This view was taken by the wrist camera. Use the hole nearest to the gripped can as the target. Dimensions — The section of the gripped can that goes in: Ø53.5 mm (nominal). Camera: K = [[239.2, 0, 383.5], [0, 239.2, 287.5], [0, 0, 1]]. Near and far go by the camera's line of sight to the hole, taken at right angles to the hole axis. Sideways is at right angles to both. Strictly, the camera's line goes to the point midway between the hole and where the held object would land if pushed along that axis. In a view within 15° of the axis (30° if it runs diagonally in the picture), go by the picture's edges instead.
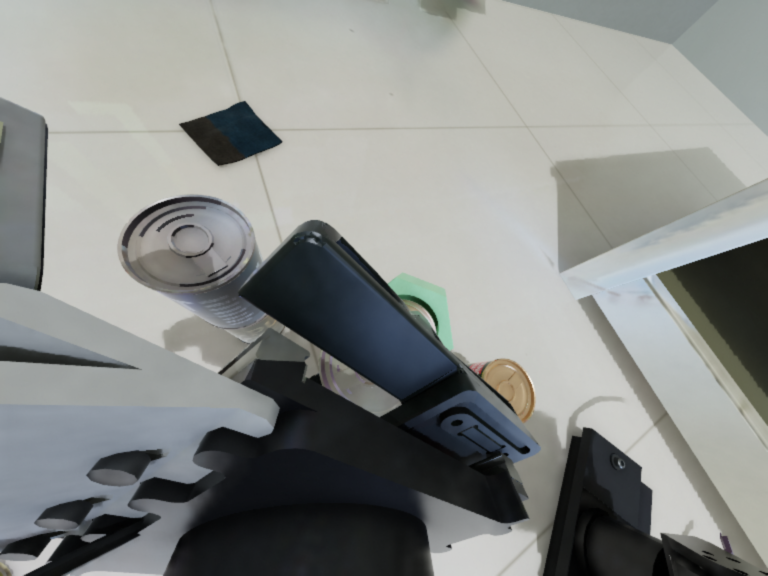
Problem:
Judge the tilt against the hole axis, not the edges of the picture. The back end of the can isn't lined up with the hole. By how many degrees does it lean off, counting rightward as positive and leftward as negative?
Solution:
-6.8°
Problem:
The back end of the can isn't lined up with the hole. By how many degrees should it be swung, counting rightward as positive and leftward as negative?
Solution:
+6.8°
